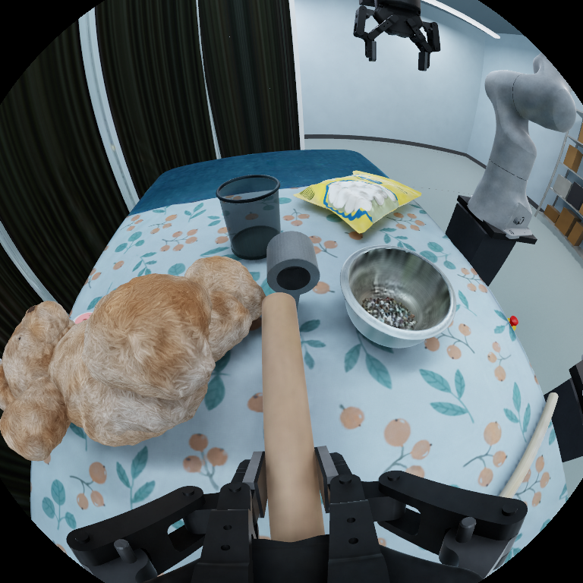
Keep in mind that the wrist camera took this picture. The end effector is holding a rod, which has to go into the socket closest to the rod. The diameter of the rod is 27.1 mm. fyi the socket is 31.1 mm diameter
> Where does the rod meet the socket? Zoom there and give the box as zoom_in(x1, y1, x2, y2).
zoom_in(190, 220, 380, 410)
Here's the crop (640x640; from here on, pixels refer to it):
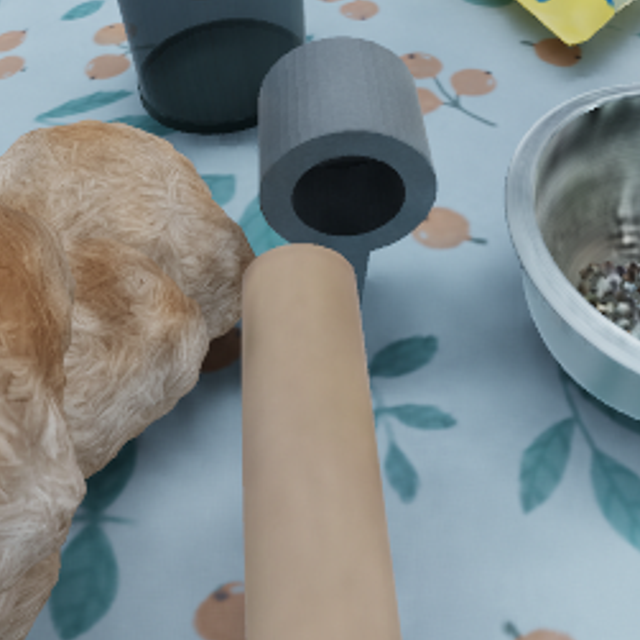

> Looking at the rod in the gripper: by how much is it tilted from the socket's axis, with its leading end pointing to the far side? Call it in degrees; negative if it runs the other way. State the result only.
5

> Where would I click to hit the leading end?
[298, 281]

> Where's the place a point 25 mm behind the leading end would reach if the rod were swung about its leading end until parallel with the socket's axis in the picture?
[303, 371]

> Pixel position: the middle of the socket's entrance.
[348, 197]

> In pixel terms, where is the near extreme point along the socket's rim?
[346, 155]

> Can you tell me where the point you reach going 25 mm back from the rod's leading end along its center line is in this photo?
[304, 365]

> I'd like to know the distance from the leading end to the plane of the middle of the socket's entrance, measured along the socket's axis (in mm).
33

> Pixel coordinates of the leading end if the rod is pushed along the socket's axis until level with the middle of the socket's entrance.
[294, 184]

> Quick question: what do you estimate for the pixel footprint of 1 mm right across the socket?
3.7

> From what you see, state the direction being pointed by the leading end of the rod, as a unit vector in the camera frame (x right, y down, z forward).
[-0.08, -0.69, 0.72]

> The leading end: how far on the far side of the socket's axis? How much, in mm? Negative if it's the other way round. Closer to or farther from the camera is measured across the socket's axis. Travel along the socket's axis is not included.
-7

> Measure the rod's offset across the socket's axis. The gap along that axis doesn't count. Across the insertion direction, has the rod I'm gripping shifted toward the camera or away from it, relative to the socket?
It has shifted toward the camera.
